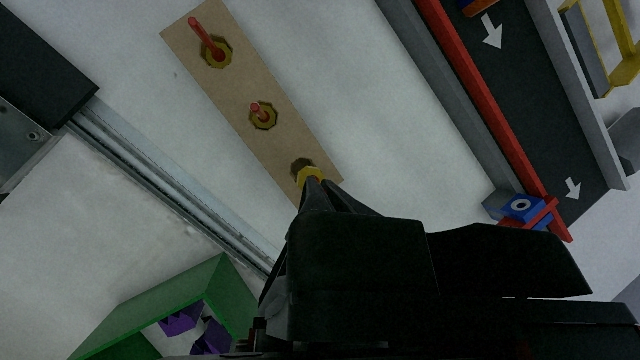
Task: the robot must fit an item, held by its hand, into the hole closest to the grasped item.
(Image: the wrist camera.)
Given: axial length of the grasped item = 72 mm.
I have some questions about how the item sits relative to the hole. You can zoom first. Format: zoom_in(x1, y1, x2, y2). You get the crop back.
zoom_in(250, 130, 350, 230)
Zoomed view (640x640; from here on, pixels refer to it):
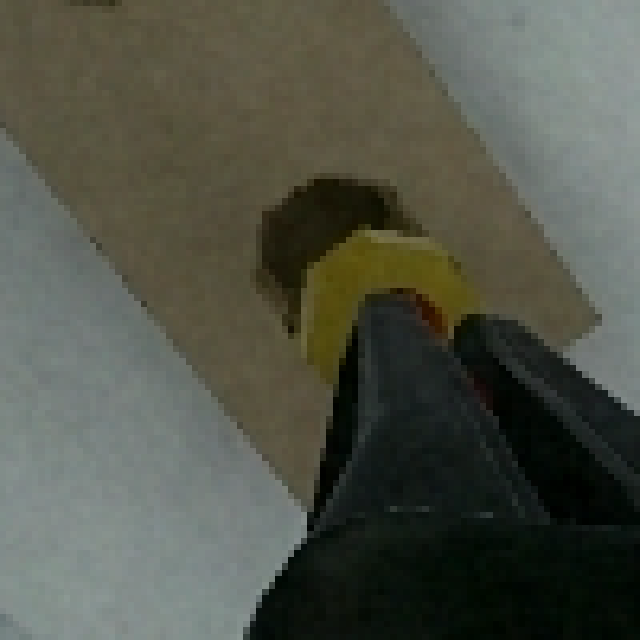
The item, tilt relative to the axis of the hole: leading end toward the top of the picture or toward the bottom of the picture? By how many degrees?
Can't tell exactly from this view: probably between 47 degrees up and 28 degrees down. A closer look or another angle would help.
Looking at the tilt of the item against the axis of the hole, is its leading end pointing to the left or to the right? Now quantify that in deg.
Hard to tell from this view: probably between 63 degrees left and 12 degrees right. A closer look or another angle would help.
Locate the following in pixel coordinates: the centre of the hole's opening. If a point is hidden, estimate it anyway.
[340, 260]
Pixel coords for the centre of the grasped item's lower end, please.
[363, 289]
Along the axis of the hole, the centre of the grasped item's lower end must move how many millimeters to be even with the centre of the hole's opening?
Unclear when looking along the axis: about 8 to 31 mm. A side view would help.
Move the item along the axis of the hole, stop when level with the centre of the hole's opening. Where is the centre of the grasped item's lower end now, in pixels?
[350, 268]
